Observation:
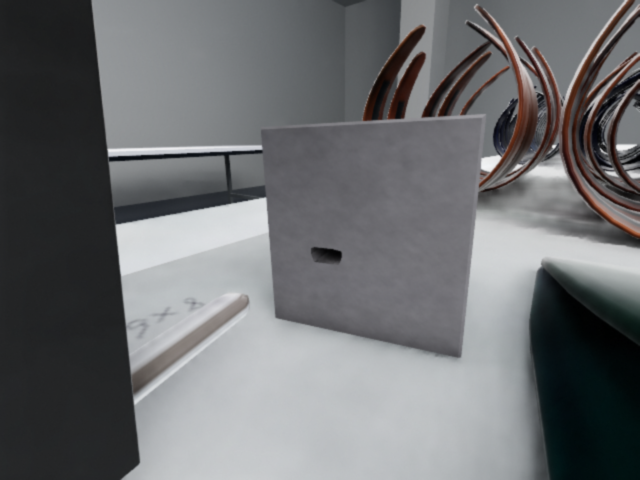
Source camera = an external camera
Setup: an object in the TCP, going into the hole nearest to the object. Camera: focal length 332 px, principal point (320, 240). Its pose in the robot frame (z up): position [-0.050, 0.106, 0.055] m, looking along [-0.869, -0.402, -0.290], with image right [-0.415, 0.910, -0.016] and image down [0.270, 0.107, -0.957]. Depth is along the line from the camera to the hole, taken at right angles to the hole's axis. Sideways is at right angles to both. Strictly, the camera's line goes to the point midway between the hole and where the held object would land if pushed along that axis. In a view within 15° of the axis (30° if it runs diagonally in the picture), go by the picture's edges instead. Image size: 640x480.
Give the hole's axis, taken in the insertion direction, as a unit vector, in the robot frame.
[-1.00, 0.00, 0.00]
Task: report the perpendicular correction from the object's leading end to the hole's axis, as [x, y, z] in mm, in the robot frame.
[0.0, 2.6, -2.3]
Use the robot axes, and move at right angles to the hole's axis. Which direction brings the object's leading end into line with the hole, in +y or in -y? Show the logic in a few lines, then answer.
Move down in the image ≈ 3.4 mm, along [0.00, 0.64, -0.77]
Move away from the camera ≈ -0.6 mm, along [0.00, -0.77, -0.64]
y: 3.4 × 0.64 + -0.6 × -0.77 = 2.6 mm
Answer: +y
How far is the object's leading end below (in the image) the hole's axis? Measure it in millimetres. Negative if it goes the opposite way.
-3.4
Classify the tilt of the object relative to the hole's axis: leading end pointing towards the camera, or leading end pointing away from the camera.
Towards
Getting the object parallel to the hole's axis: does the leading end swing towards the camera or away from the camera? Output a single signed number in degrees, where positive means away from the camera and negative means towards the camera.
+6
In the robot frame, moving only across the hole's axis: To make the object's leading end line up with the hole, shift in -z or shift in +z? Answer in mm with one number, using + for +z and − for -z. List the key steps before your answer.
Move down in the image ≈ 3.4 mm, along [0.00, 0.64, -0.77]
Move away from the camera ≈ -0.6 mm, along [0.00, -0.77, -0.64]
z: 3.4 × -0.77 + -0.6 × -0.64 = -2.2 mm
Answer: -2.2
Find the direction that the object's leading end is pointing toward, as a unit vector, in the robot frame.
[-0.99, 0.07, 0.08]
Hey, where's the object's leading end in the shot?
(239, 300)
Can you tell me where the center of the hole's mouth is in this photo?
(326, 255)
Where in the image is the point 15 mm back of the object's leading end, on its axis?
(172, 348)
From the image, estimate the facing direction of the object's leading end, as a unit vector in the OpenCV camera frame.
[0.47, -0.34, 0.82]
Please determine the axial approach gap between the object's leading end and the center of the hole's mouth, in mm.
34.7 mm
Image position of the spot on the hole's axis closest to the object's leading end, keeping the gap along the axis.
(251, 314)
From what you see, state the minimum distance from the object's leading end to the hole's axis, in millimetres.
3.4 mm
